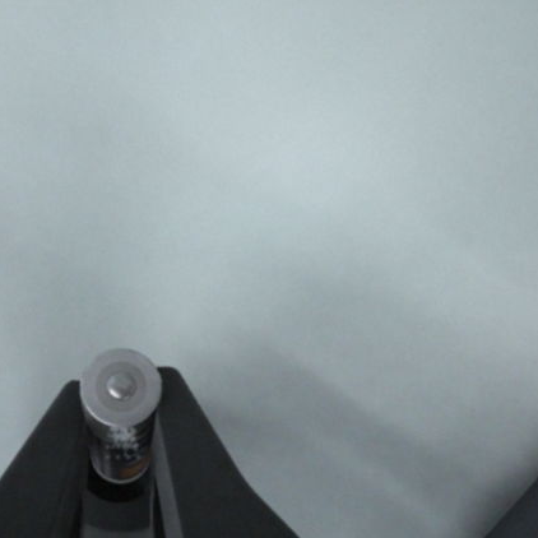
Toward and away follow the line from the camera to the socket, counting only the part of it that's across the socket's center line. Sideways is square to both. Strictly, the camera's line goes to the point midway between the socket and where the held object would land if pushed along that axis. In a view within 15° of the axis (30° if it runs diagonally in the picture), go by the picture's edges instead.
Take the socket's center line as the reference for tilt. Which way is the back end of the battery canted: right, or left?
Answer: It's canted left.
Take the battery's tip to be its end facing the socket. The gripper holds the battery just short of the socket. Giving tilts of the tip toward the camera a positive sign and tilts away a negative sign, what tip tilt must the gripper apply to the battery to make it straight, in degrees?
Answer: +19°
